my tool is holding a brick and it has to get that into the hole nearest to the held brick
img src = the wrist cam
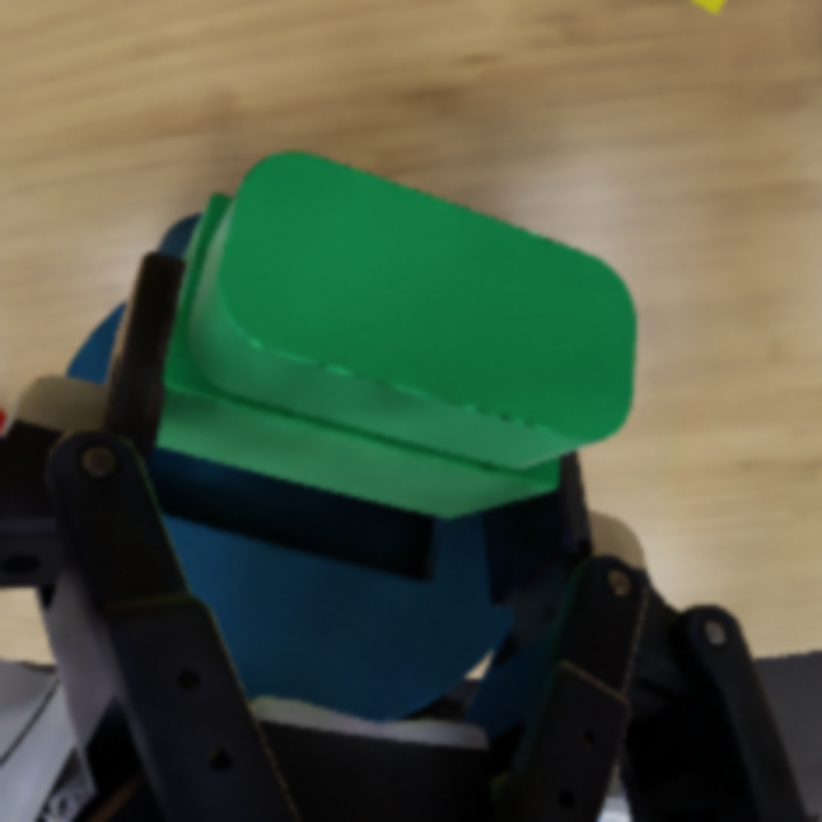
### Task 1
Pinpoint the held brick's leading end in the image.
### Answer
(313, 402)

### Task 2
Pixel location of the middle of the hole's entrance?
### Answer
(299, 471)

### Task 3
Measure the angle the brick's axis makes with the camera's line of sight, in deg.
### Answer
22.6°

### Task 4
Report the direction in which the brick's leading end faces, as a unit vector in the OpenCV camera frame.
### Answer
[-0.32, 0.31, 0.90]

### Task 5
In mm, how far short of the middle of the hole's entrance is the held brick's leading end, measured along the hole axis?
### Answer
Hard to tell from this far: probably 19 to 39 mm. A closer look would settle it.

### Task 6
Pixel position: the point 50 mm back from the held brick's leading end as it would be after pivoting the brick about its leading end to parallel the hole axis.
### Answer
(352, 272)

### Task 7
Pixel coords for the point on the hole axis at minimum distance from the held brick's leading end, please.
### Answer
(312, 430)

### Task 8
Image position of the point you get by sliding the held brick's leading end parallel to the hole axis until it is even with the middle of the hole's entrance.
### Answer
(300, 446)

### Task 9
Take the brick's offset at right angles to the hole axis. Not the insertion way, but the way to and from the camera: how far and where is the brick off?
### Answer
5 mm too far from the camera

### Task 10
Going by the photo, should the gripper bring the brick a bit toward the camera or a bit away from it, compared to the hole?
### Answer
A bit toward the camera, 5 mm.

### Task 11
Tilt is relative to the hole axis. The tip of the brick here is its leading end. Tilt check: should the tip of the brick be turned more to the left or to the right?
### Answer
right

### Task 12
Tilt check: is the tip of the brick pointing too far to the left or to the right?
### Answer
left

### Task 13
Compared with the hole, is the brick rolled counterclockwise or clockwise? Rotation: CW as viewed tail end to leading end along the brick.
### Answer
Counterclockwise

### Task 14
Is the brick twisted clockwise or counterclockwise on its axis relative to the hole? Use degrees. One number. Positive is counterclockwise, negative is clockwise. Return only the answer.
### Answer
3.7

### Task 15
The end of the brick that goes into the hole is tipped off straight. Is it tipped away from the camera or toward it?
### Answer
away

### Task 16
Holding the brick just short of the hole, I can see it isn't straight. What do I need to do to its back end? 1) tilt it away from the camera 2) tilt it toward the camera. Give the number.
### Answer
1
